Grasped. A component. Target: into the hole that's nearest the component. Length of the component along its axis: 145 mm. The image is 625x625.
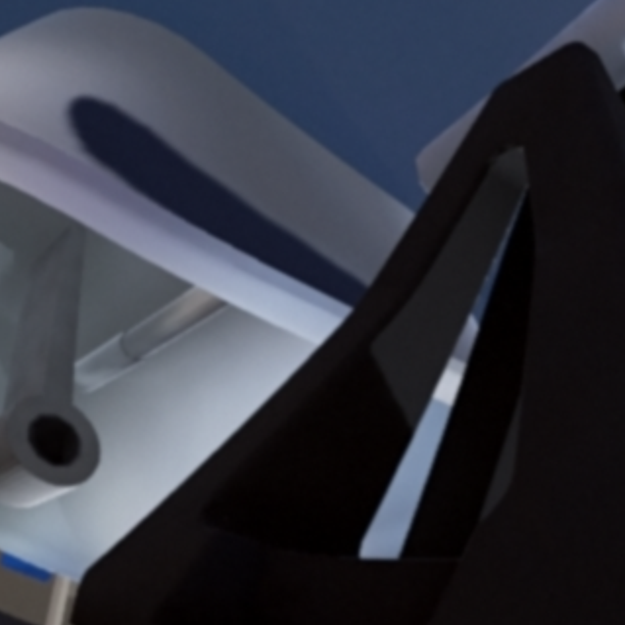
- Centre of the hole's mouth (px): (55, 440)
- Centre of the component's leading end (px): (437, 185)
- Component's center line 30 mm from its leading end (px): (598, 54)
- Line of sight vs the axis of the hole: 26°
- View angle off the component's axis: 57°
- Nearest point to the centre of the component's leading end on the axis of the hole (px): (421, 197)
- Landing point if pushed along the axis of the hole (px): (70, 431)
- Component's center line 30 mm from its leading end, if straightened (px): (599, 55)
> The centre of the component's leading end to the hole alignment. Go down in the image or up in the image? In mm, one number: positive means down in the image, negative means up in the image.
4.5
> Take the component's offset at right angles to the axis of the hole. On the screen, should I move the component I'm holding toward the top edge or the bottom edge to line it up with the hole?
bottom
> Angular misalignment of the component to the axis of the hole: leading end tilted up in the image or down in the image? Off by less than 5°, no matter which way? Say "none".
none
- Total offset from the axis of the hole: 5.0 mm
